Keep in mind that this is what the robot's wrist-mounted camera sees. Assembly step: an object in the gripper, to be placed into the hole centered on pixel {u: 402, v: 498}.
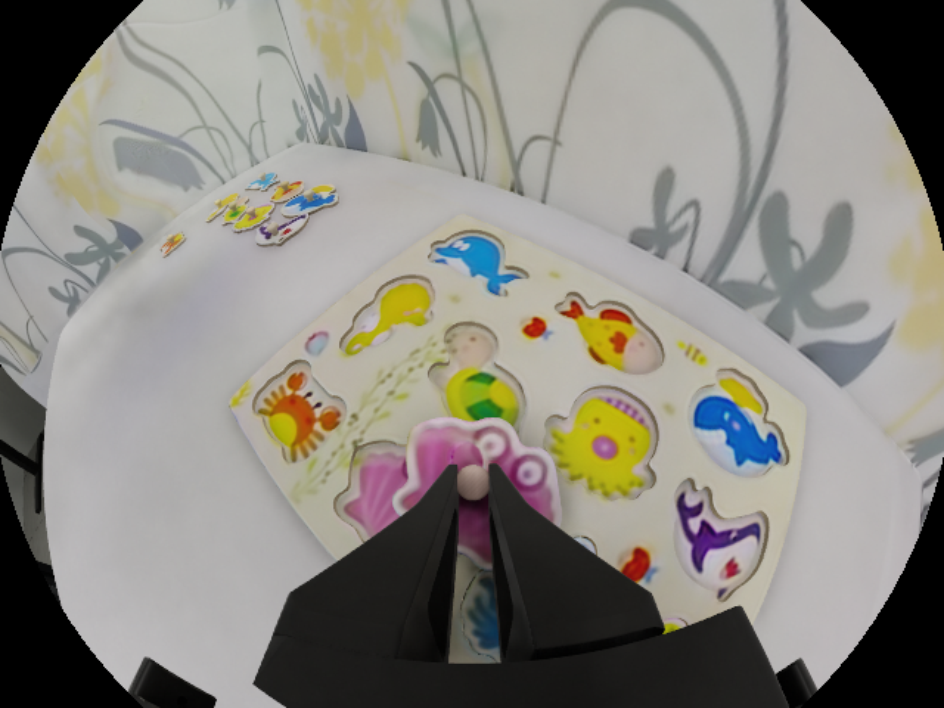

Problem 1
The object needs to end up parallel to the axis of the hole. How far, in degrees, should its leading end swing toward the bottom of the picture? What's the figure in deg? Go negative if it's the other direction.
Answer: 20
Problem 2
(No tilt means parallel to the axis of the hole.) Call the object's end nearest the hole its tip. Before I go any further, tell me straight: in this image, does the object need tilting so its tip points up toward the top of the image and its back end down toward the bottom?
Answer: No
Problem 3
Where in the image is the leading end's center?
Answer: (478, 488)
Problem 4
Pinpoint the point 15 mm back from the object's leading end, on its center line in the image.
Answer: (479, 494)
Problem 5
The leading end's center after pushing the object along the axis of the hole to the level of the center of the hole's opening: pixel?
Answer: (479, 498)
